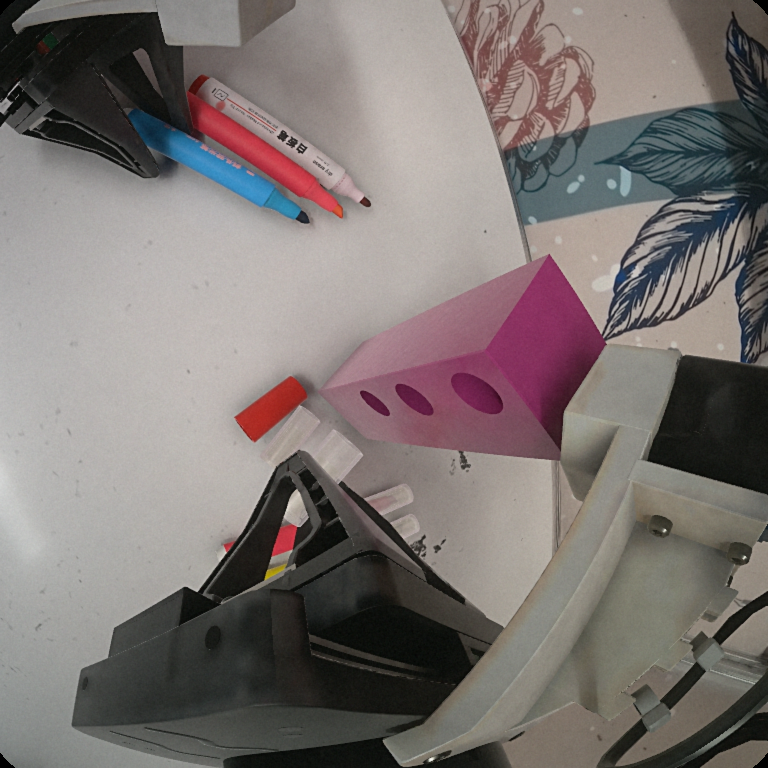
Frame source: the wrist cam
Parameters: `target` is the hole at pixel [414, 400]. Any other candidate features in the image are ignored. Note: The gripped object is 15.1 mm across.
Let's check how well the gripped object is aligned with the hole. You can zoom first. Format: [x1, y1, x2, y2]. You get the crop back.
[240, 380, 450, 590]
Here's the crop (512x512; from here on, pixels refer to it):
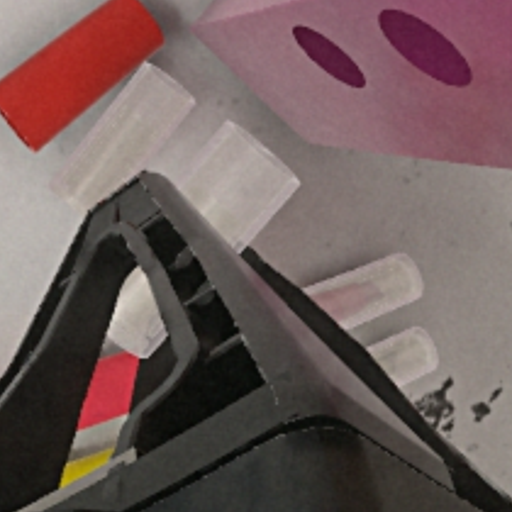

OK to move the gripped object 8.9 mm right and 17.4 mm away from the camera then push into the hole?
No. That move goes the wrong way. Swing the gripped object's rear end 4 degrees towards the camera, pivoting on its leading end. Move the gripped object 8.9 mm right and 17.4 mm towards the camera. Then slide it straight in.
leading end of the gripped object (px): (263, 152)
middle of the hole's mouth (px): (424, 48)
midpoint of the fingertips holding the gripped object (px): (166, 235)
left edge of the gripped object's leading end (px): (226, 120)
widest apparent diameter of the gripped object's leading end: 98 px
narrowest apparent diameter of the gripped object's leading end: 10 px
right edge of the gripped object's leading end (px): (300, 184)
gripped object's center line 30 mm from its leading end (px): (136, 297)
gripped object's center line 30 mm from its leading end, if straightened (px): (139, 301)
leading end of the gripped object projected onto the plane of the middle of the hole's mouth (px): (354, 42)
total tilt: 4 degrees
